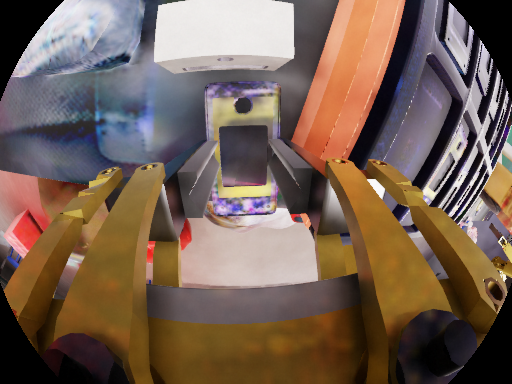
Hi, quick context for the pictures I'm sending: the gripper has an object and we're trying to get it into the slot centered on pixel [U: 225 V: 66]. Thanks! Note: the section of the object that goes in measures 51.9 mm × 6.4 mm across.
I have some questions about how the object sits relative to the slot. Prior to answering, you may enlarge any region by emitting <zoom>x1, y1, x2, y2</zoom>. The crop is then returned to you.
<zoom>110, 0, 360, 250</zoom>
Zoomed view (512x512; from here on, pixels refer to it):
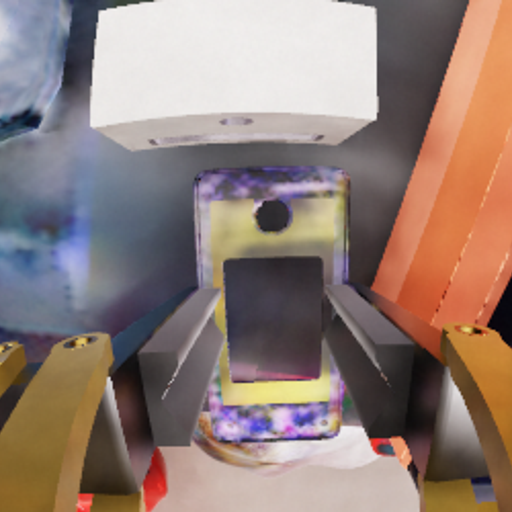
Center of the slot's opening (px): x=236, y=136
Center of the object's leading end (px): x=271, y=167
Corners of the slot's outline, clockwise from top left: x=153, y=139, x=318, y=135, x=313, y=140, x=158, y=144
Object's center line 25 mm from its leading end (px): x=272, y=239
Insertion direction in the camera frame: [0.01, -0.90, -0.44]
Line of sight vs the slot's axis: 77 degrees
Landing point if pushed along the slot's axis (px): x=272, y=134
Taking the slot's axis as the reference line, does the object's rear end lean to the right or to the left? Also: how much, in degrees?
1 degree right
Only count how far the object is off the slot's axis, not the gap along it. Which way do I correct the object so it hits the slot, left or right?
left
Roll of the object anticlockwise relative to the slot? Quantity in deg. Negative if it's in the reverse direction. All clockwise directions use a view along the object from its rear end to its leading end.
5
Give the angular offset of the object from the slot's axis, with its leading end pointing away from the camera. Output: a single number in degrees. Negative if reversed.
0
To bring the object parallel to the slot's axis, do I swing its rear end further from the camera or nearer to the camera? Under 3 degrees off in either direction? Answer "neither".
neither
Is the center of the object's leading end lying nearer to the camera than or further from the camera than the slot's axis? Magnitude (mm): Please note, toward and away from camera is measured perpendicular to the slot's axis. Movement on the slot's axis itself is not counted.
Can't tell exactly from this view: somewhere between 10 mm nearer and 4 mm further. I'd look again from closer, or from another side.
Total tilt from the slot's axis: 1 degree
